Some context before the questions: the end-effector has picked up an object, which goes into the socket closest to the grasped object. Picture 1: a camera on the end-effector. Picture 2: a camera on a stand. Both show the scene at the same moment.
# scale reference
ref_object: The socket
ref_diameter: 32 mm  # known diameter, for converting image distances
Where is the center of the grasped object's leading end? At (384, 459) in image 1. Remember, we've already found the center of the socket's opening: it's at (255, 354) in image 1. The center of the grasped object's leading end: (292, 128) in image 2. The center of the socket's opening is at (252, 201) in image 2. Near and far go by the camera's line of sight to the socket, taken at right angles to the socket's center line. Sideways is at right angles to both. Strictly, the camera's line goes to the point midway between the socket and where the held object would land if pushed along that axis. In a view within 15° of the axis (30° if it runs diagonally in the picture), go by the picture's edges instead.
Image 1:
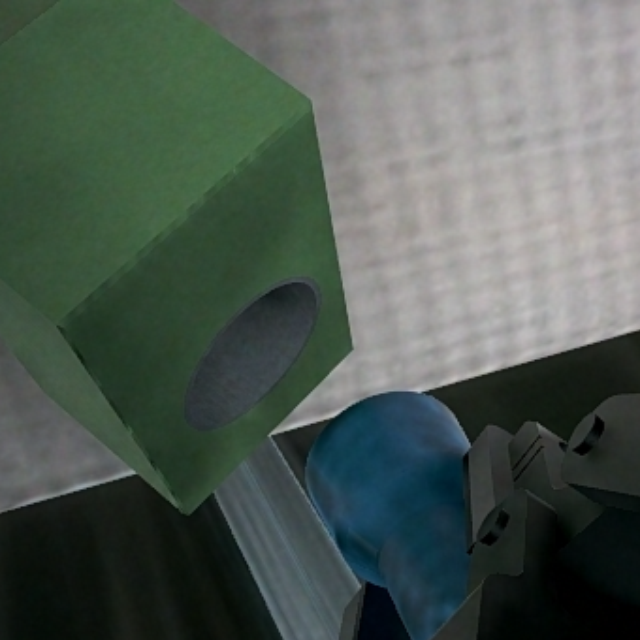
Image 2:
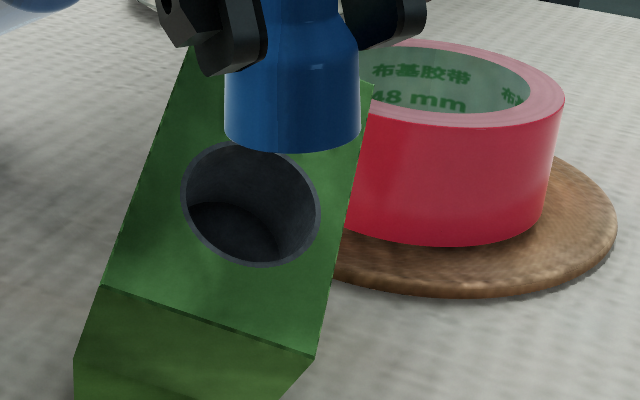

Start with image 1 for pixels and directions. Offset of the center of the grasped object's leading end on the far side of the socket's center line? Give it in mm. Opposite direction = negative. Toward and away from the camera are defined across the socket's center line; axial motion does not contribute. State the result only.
0
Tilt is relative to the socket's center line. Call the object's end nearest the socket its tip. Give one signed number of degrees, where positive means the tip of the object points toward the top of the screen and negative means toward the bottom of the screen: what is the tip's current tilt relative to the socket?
14
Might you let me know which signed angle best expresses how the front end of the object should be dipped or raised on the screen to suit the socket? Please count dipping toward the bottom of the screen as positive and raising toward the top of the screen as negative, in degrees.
+14°
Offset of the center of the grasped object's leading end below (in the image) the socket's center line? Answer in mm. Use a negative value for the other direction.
0
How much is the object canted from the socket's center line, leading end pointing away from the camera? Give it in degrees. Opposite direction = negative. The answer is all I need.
+36
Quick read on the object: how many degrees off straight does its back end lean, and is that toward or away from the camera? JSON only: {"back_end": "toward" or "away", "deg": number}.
{"back_end": "toward", "deg": 36}
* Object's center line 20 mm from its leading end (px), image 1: (423, 530)
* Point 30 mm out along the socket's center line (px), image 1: (378, 453)
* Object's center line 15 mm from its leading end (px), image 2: (292, 60)
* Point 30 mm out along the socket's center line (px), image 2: (290, 132)
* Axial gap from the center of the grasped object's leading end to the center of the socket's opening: 32 mm
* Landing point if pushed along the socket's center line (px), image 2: (251, 201)
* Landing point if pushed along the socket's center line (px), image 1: (255, 355)
